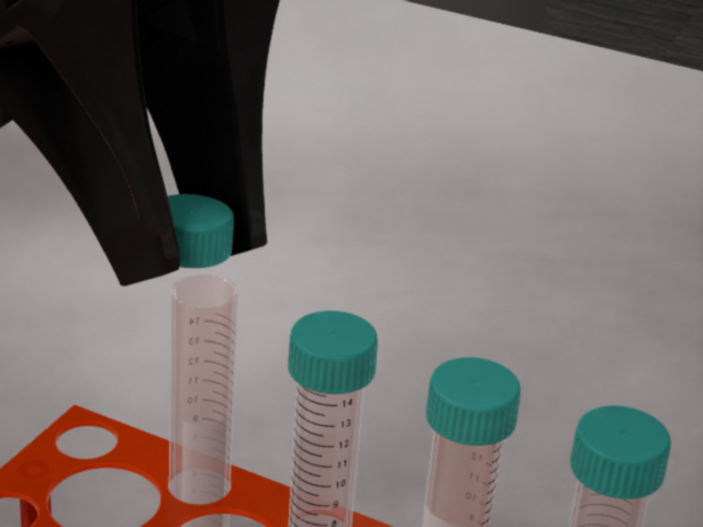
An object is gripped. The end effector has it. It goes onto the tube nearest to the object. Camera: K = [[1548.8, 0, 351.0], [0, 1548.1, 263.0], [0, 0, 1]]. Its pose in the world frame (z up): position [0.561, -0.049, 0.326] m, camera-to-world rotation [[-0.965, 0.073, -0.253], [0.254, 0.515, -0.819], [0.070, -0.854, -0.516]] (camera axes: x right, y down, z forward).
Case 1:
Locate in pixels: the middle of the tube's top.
(204, 291)
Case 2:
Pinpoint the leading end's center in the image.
(188, 248)
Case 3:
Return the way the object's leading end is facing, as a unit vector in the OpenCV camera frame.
[-0.12, 0.89, 0.45]
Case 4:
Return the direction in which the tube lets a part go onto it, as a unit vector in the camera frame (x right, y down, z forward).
[-0.07, 0.85, 0.52]
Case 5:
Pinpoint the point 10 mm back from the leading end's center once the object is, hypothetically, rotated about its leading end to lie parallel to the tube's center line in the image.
(189, 214)
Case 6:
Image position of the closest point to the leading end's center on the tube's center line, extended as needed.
(205, 265)
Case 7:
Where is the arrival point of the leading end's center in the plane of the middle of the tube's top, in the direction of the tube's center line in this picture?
(188, 274)
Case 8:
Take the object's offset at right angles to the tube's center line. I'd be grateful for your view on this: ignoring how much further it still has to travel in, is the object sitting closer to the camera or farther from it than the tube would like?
farther
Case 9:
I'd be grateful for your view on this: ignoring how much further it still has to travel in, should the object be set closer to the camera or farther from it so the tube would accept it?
closer
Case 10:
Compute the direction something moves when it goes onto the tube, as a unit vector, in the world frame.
[0.00, 0.00, -1.00]
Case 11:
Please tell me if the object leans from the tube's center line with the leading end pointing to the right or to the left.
Left
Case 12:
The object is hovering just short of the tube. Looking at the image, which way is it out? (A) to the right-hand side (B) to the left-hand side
B
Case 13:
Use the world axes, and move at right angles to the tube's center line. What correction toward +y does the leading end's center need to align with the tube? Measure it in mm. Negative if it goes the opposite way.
8
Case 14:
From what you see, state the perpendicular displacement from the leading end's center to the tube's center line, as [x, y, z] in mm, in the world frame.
[-2.8, 8.2, 0.0]
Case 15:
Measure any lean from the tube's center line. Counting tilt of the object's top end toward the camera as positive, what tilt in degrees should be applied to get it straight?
4°
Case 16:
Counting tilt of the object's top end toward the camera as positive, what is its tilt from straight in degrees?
-4°
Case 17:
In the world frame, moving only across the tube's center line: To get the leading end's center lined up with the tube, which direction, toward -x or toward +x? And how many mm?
-x, 3 mm
